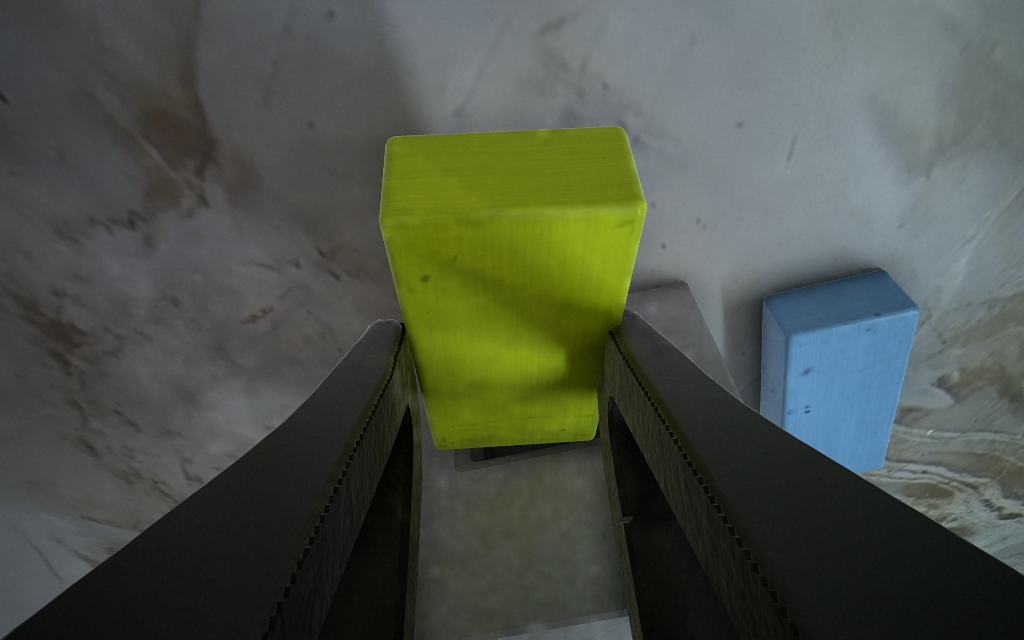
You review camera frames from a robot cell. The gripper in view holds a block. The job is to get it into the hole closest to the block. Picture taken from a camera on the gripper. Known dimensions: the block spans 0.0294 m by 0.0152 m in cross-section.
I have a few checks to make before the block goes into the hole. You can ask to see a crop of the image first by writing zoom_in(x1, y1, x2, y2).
zoom_in(250, 0, 820, 570)
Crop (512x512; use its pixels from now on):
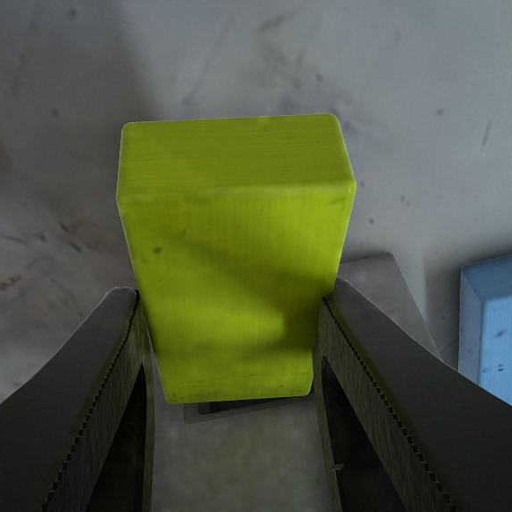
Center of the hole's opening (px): [263, 373]
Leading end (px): [235, 368]
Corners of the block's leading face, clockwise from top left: [166, 342], [300, 334], [310, 397], [165, 406]
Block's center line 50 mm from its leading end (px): [234, 197]
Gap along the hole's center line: 6 mm
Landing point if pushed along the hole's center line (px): [242, 388]
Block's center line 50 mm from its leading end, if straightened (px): [163, 158]
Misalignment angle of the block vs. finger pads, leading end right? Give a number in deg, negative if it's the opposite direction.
-0.7
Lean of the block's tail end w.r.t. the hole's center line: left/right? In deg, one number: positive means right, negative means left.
9.2
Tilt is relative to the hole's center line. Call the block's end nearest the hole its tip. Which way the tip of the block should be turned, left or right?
It should be turned to the right.
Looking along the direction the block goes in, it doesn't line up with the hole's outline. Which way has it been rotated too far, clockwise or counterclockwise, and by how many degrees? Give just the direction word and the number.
clockwise 1.6
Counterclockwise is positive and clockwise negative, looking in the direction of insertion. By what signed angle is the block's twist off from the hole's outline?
-1.6°
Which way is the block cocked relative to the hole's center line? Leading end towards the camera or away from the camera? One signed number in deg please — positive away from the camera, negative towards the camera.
15.7
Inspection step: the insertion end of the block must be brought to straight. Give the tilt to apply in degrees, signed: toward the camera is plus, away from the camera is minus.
15.7°
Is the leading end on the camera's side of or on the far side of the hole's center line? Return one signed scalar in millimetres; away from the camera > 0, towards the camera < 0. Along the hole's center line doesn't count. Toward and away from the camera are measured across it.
-2
